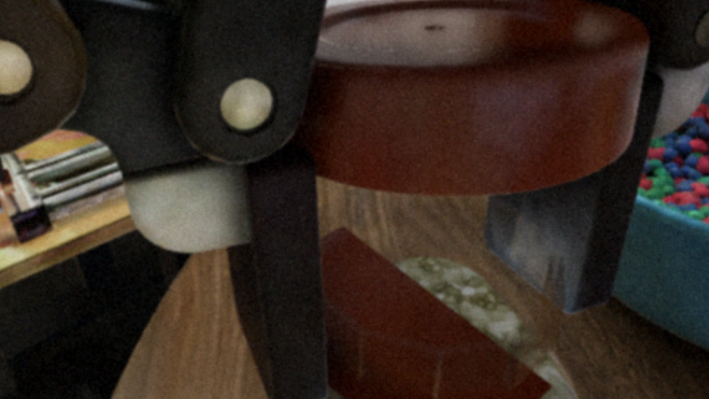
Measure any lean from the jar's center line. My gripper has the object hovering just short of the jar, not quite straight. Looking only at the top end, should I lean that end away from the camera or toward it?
Toward the camera.
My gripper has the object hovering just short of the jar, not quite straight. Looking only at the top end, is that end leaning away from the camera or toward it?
Away from the camera.
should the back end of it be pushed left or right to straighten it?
right
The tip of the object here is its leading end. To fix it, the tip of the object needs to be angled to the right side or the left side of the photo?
It needs to be angled to the left side.
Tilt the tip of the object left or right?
Left
